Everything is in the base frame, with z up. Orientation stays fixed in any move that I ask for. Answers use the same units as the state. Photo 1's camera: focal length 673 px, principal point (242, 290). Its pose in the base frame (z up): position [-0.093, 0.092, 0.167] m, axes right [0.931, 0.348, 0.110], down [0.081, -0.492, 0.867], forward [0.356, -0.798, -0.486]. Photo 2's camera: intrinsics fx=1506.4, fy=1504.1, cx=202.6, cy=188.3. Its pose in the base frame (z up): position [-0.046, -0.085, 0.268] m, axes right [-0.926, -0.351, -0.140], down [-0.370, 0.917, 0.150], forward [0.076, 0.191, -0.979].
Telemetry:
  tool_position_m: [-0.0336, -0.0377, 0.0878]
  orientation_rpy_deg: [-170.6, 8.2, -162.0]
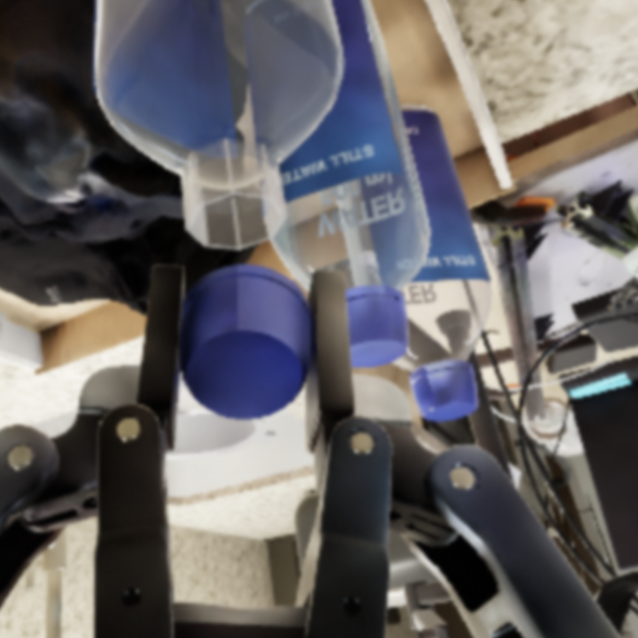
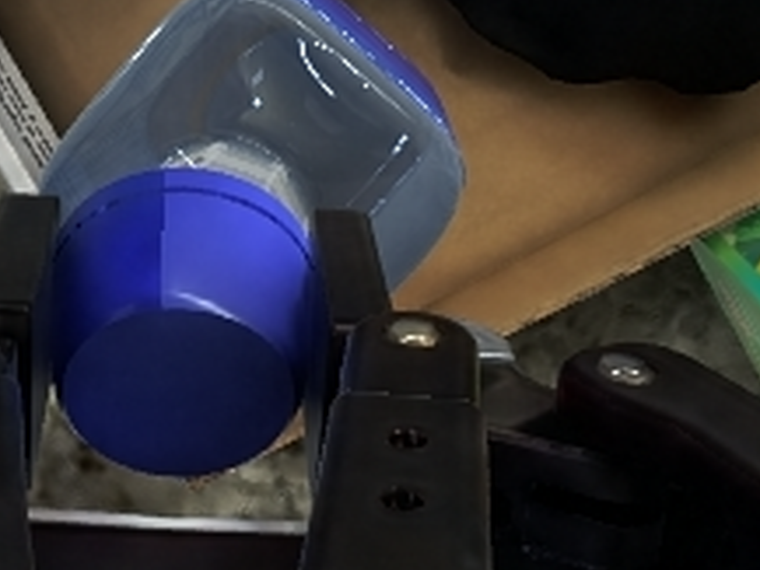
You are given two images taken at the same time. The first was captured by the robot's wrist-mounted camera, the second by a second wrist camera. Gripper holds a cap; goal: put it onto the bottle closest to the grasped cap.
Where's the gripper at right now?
[-0.0336, -0.0377, 0.0878]
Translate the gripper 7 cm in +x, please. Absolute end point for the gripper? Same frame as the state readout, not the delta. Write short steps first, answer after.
Now at [-0.0336, -0.0377, 0.0878]
Move by [0.0700, 0.0000, 0.0000]
x: -0.0336 + 0.0700 = 0.0364
y: -0.0377 + 0.0000 = -0.0377
z: 0.0878 + 0.0000 = 0.0878
Answer: [0.0364, -0.0377, 0.0878]
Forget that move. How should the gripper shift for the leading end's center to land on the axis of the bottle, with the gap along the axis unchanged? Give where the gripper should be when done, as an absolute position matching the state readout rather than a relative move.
[-0.0339, -0.0349, 0.0878]
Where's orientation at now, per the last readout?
[-170.6, 8.2, -162.0]
